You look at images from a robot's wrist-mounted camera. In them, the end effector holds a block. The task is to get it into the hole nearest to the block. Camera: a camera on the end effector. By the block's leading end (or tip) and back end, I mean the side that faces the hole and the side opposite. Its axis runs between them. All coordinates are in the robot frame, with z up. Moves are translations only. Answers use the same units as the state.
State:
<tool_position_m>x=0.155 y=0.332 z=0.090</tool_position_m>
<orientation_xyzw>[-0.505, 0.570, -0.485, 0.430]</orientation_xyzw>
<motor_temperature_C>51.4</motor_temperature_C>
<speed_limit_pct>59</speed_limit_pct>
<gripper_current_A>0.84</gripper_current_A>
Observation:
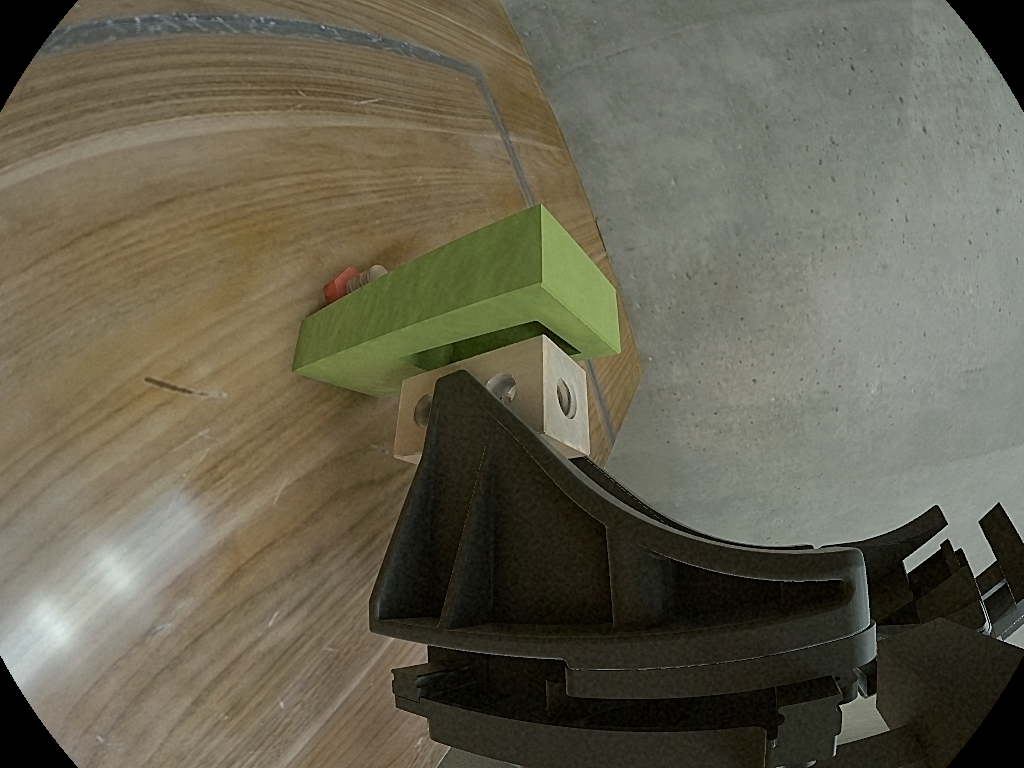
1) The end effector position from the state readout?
x=0.155 y=0.332 z=0.090
